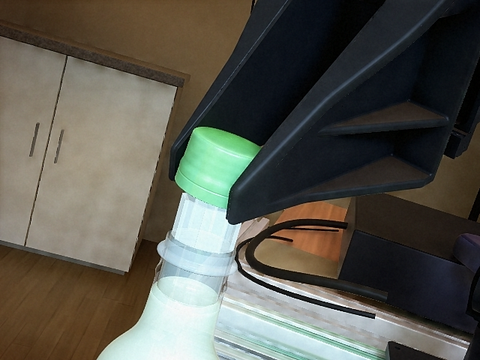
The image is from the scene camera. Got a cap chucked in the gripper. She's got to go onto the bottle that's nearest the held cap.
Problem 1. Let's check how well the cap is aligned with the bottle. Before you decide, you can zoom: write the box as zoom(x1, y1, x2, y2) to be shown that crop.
zoom(150, 120, 280, 250)
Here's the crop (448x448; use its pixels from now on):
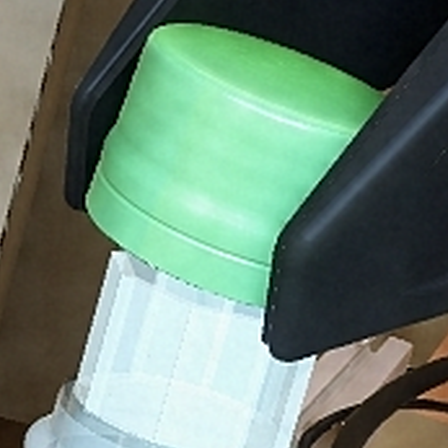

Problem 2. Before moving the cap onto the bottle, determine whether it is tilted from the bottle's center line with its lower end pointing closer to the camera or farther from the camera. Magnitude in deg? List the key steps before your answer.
If it were straight, the cap would be seen about 78° from end-on
It's seen about 72° from end-on
Its upper end leans 78 - 72 = 6° closer to the camera, so its lower end points farther from the camera
Answer: farther, 6°

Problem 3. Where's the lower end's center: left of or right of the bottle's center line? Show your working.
Lower end at (222, 246), bottle at (218, 286)
Gap along the axis ≈ 4.2 mm
Pushed straight on, it lands at (209, 291)
Its miss has a component of 7.3 px left
Scale that way ≈ 11.1 px/mm
Offset = 7.3 / 11.1 = 0.7 mm
Answer: left

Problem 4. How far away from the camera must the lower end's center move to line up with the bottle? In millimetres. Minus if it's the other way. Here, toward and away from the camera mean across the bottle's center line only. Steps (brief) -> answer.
Lower end at (222, 246), bottle at (218, 286)
Gap along the axis ≈ 4.2 mm
Pushed straight on, it lands at (209, 291)
Its miss has a component of 7.7 px closer to the camera
Scale that way ≈ 2.61 px/mm
Offset = 7.7 / 2.61 = 3.0 mm
Answer: +3.0

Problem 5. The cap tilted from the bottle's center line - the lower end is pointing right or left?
left

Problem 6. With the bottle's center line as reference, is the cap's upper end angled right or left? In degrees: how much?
right, 5°
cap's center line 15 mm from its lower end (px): (281, 93)
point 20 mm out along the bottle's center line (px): (278, 75)
